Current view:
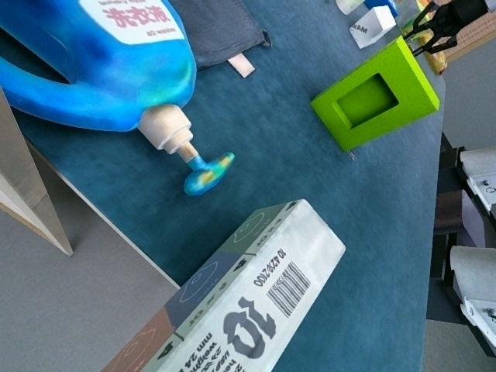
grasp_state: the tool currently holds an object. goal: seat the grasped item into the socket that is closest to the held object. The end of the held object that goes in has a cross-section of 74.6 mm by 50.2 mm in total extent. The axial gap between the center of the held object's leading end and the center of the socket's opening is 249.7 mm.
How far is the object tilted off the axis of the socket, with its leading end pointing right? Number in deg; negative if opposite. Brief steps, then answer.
Leading end at [296, 225]
50 mm back along its center line: [258, 272]
If it were straight, that would be at [266, 275]
The difference has a component of 8.2 px left
At about 1.43 px/mm, that's 8.2 / 1.43 = 5.7 mm
Its back end leans asin(5.7 / 50) = 7° that way, so its leading end points right
Final answer: 7
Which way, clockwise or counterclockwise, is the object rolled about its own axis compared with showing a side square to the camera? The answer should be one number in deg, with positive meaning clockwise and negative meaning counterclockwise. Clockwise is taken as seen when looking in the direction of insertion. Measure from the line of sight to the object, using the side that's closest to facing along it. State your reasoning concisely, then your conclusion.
Across its leading end, its midline runs from [278, 203] to [313, 246]
Square to the camera, that would run from [273, 207] to [320, 245]
So it's rolled about 26° clockwise
Final answer: 26
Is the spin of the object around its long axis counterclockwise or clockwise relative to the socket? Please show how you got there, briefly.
Across its leading end, its midline runs from [278, 203] to [313, 246]
Matched to the socket, that would run from [279, 203] to [312, 246]
So it's rolled about 2° counterclockwise
Final answer: counterclockwise
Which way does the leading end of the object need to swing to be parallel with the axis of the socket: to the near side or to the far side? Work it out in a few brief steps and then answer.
Leading end at [296, 225]
50 mm back along its center line: [258, 272]
If it were straight, that would be at [266, 275]
The difference has a component of 3.4 px to the far side
At about 0.54 px/mm, that's 3.4 / 0.54 = 6.3 mm
Its back end leans asin(6.3 / 50) = 7° that way, so its leading end points to the near side
Final answer: far side
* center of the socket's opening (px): [362, 103]
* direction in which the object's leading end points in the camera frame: [0.64, -0.61, 0.46]
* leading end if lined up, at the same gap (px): [289, 220]
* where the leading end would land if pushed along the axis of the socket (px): [367, 106]
